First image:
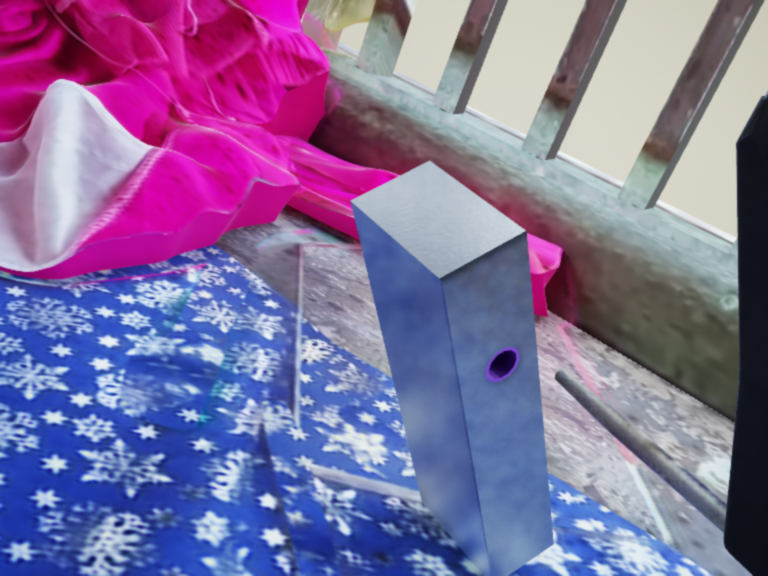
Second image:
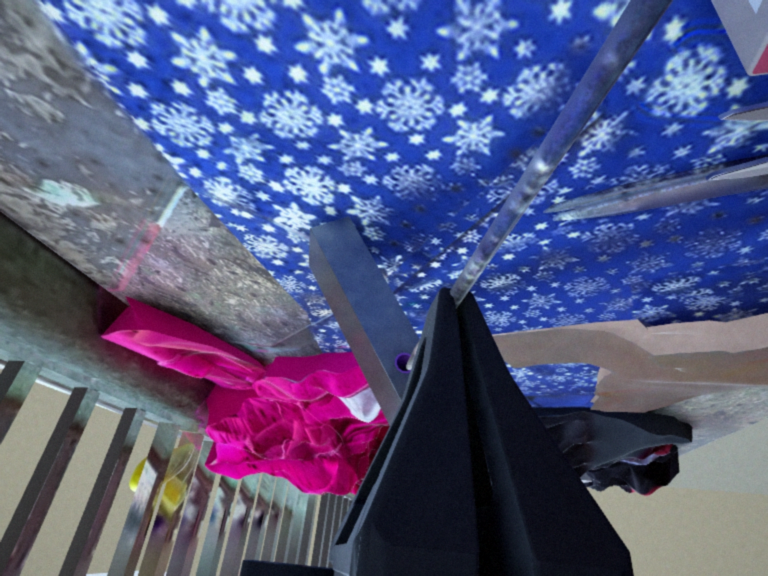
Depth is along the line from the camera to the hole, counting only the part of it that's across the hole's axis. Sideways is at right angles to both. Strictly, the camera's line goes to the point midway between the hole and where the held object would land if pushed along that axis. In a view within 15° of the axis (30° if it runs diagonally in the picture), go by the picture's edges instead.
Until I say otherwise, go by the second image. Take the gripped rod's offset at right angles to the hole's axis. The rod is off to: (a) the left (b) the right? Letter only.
a
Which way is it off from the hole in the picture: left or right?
Left
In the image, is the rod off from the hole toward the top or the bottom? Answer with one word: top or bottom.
bottom
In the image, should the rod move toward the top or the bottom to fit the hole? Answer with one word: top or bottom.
top
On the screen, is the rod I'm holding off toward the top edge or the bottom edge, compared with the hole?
bottom
